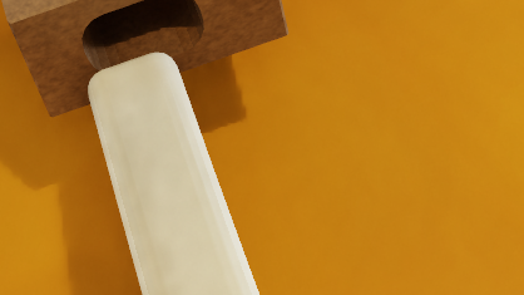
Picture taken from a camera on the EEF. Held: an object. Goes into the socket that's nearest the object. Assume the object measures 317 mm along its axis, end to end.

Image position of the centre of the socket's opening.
[143, 34]
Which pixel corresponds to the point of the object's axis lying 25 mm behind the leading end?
[160, 165]
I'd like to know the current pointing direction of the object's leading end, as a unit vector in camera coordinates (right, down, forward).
[-0.23, -0.68, 0.69]
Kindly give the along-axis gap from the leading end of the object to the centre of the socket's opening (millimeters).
5
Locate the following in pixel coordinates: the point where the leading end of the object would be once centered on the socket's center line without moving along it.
[151, 56]
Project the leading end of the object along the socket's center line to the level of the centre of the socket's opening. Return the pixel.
[122, 51]
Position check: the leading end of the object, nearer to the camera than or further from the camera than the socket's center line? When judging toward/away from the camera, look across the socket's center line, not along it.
further
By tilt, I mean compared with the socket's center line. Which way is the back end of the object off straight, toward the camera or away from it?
Toward the camera, by 10°.
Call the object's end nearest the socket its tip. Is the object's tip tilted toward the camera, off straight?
No.
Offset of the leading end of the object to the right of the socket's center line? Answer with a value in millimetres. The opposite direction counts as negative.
-4
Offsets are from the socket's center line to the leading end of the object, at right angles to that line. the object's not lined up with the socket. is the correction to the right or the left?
to the right
